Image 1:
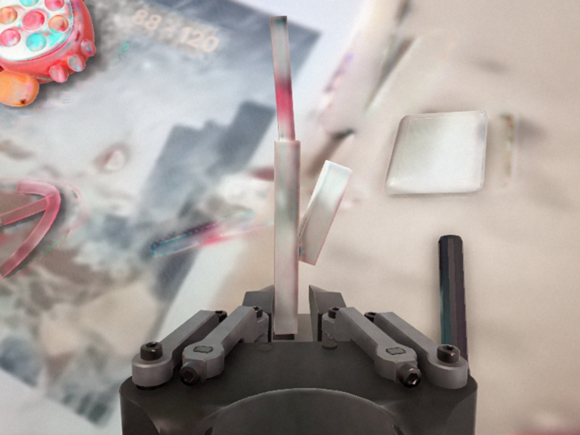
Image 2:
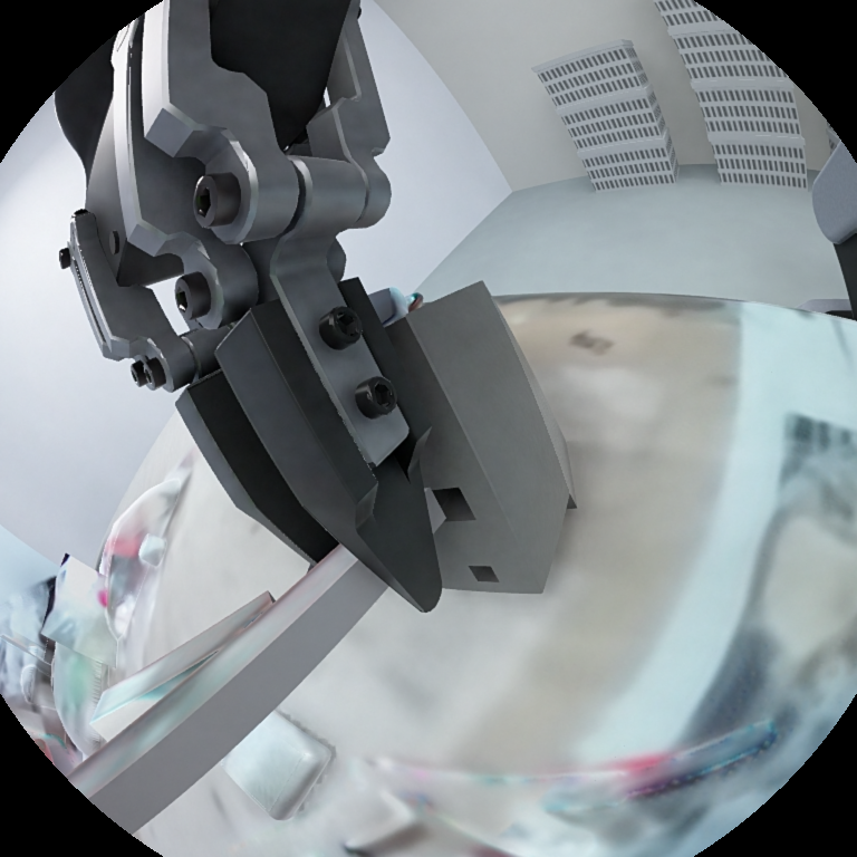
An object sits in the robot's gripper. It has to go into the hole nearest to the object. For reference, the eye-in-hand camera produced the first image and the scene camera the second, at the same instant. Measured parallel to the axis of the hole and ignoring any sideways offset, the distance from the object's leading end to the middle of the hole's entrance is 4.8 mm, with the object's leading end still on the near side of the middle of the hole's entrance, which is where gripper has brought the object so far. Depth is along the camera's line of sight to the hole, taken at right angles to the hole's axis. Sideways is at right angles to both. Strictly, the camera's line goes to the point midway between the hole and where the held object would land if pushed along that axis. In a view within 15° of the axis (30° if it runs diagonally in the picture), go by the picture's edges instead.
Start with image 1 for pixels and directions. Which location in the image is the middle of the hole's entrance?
(281, 336)
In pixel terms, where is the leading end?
(285, 330)
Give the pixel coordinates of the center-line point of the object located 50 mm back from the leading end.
(284, 232)
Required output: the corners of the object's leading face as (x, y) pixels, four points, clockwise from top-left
(273, 326), (295, 325), (297, 333), (274, 334)
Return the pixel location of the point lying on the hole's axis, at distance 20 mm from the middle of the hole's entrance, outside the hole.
(281, 297)
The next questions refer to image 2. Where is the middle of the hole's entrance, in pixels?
(444, 506)
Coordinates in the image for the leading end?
(419, 505)
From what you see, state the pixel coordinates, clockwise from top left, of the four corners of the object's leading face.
(394, 494), (430, 486), (446, 517), (410, 522)
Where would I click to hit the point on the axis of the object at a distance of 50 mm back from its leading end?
(249, 678)
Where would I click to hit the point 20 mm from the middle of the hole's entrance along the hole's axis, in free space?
(401, 570)
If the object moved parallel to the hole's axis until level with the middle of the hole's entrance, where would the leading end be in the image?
(429, 492)
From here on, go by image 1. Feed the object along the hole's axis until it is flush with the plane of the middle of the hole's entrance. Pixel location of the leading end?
(285, 339)
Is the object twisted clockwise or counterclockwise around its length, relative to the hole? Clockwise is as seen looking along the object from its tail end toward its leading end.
Counterclockwise
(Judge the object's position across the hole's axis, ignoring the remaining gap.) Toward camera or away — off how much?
4 mm toward the camera.
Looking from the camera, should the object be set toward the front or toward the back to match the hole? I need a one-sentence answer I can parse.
It should be set toward the back.
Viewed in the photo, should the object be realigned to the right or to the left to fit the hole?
Left
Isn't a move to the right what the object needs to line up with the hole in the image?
No
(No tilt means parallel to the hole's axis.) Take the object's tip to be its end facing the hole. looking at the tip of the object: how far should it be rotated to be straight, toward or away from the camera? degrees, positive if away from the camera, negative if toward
-7°
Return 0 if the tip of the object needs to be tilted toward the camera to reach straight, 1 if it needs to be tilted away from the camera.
0
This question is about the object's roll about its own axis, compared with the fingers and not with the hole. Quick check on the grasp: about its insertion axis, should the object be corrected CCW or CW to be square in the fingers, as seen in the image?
CW
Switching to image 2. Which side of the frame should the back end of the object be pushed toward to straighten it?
Right
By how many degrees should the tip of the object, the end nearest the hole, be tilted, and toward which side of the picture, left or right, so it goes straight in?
5° to the left
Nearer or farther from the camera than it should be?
nearer
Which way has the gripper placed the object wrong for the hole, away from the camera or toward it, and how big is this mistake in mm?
Toward the camera, 1 mm.
